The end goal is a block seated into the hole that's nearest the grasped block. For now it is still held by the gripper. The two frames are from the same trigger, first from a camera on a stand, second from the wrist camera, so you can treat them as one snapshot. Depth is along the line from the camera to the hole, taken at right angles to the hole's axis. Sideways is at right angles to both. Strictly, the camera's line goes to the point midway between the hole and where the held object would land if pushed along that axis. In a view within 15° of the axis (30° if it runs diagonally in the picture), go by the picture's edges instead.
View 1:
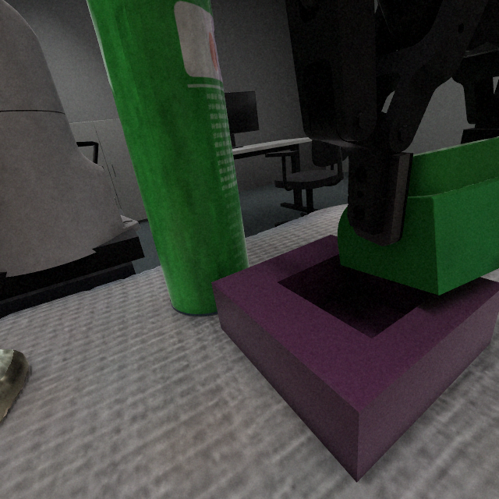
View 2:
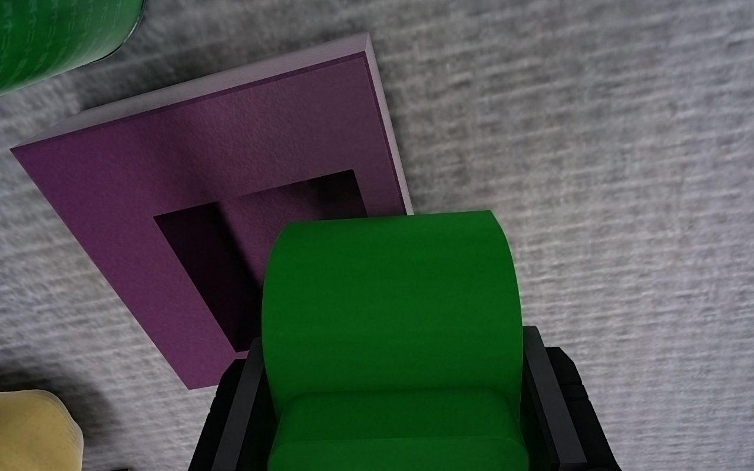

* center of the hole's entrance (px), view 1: (359, 281)
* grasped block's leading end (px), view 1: (424, 259)
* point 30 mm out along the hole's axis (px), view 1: (360, 226)
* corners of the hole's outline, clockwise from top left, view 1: (276, 282), (351, 248), (454, 280), (371, 338)
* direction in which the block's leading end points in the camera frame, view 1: [0.21, 0.95, 0.23]
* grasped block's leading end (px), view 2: (393, 301)
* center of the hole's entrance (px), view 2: (286, 273)
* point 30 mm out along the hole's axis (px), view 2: (266, 342)
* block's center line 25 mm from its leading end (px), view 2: (393, 350)
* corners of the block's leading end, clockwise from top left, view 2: (286, 222), (491, 210), (487, 371), (312, 377)
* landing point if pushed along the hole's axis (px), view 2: (393, 289)
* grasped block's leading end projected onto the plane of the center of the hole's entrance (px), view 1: (423, 269)
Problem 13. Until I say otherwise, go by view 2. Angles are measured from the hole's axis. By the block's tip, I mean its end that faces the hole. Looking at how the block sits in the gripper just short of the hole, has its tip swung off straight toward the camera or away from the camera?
Its tip has swung 10° away from the camera.
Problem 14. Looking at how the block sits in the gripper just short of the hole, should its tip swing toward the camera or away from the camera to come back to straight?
Its tip should swing 10° toward the camera.
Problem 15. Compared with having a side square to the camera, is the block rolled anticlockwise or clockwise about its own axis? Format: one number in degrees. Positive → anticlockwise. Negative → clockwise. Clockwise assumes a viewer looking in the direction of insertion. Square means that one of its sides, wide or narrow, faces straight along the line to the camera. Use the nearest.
4
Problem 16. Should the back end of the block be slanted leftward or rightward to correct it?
It should be slanted rightward.
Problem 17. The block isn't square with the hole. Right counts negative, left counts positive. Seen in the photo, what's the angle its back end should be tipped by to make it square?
-3°
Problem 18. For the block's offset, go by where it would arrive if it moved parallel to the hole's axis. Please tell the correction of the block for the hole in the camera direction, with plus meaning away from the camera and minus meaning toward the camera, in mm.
-1.7 mm
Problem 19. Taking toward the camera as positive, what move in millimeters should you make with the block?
1.7 mm
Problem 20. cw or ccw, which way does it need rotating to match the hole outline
ccw
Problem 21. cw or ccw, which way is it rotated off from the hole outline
cw
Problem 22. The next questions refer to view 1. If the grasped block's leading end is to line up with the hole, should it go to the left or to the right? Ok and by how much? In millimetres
29.3 mm left
